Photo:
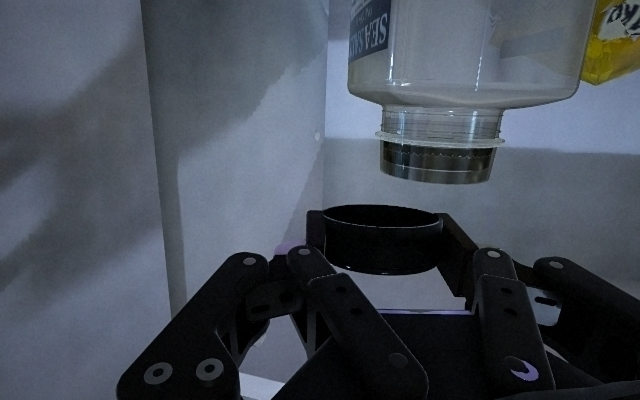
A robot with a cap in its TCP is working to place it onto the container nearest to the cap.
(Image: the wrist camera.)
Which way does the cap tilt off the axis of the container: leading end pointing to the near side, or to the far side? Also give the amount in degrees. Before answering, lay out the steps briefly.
Leading end at [379, 214]
10 mm back along its center line: [378, 235]
If it were straight, that would be at [378, 234]
The difference has a component of 1.0 px to the near side
At about 0.8 px/mm, that's 1.0 / 0.8 = 1.2 mm
Its tail end leans asin(1.2 / 10) = 7° that way, so its leading end points to the far side
Final answer: 7° to the far side

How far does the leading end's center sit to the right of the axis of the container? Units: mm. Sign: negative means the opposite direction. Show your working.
Leading end at [379, 214], container at [432, 172]
Gap along the axis ≈ 18.0 mm
Pushed straight on, it lands at [382, 175]
Its miss has a component of 49.0 px left
Scale that way ≈ 2.26 px/mm
Offset = 49.0 / 2.26 = 21.7 mm
Final answer: -21.7

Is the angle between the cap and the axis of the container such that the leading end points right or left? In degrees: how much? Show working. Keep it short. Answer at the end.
Leading end at [379, 214]
10 mm back along its center line: [378, 235]
If it were straight, that would be at [378, 234]
The difference has a component of 0.8 px right
At about 2.19 px/mm, that's 0.8 / 2.19 = 0.4 mm
Its tail end leans asin(0.4 / 10) = 2° that way, so its leading end points left
Final answer: 2° left

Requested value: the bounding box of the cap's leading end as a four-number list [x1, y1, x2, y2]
[320, 203, 443, 228]

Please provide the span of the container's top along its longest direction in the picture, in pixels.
110

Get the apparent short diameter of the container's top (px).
20

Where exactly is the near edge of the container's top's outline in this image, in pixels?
[435, 184]

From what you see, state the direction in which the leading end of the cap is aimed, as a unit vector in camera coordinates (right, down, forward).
[0.02, -0.99, -0.16]
